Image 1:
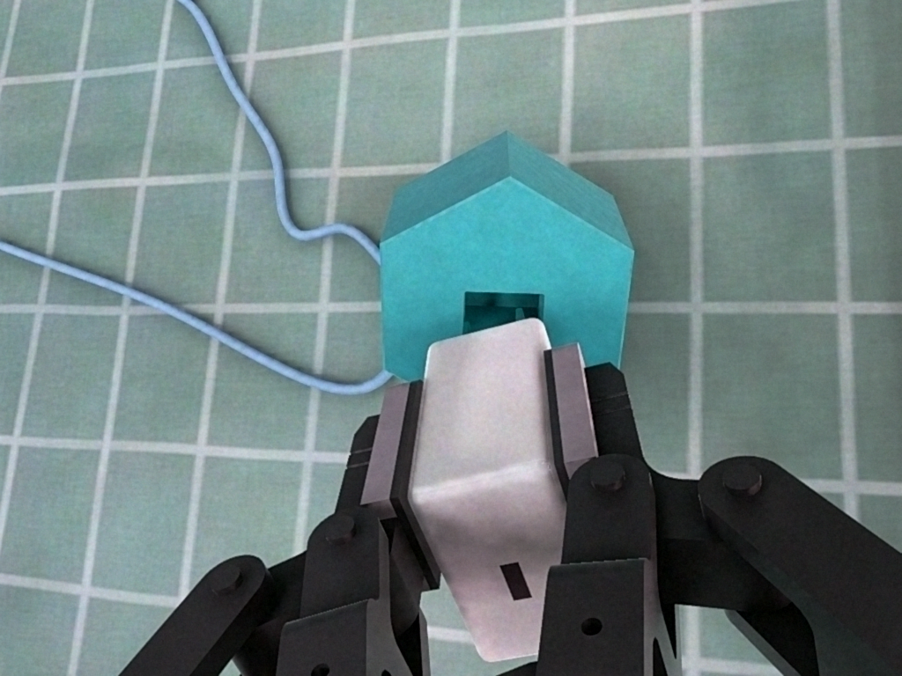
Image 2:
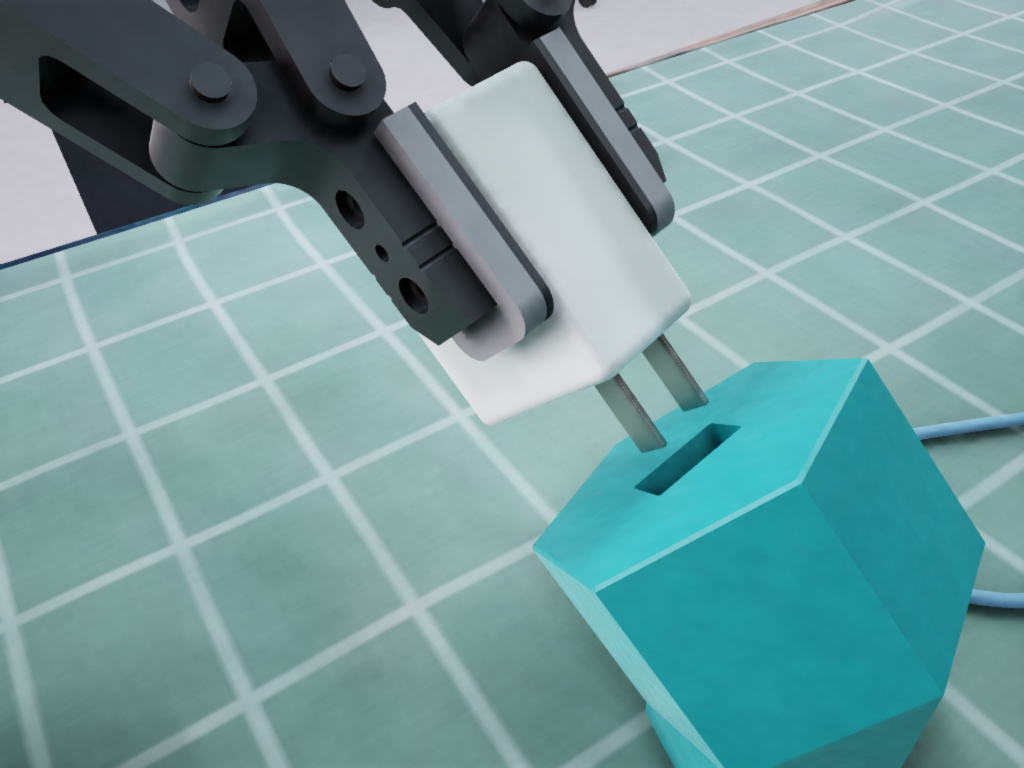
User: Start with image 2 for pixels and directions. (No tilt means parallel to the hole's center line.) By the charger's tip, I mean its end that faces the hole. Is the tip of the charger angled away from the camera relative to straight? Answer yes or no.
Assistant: no

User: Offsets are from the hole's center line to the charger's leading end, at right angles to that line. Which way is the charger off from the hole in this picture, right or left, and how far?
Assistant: Right, 1.5 mm

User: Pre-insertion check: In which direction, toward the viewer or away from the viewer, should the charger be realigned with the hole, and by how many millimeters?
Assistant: Toward the viewer, 1.1 mm

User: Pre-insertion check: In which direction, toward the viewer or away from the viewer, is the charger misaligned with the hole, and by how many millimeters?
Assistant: Away from the viewer, 1.1 mm
